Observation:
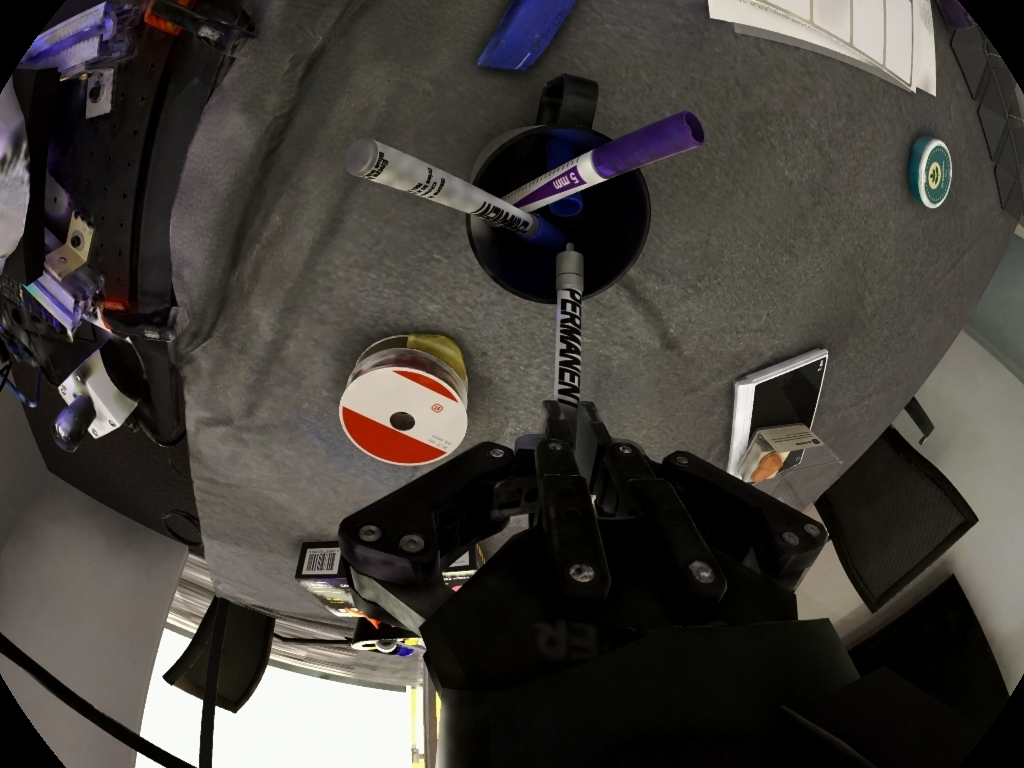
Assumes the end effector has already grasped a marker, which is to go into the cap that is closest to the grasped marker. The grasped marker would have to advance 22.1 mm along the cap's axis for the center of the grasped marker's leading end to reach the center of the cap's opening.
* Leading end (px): (570, 243)
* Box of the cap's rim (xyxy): [552, 199, 580, 215]
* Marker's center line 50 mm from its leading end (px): (568, 341)
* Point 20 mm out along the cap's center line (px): (569, 239)
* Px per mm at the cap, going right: 2.0
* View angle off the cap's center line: 53°
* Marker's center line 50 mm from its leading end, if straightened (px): (578, 340)
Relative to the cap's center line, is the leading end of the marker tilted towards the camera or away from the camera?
Towards
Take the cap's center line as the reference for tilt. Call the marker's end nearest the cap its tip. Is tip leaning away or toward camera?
toward
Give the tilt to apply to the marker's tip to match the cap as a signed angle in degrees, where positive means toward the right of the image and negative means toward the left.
-5°
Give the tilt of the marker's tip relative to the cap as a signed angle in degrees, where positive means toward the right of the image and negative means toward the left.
+5°
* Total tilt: 5°
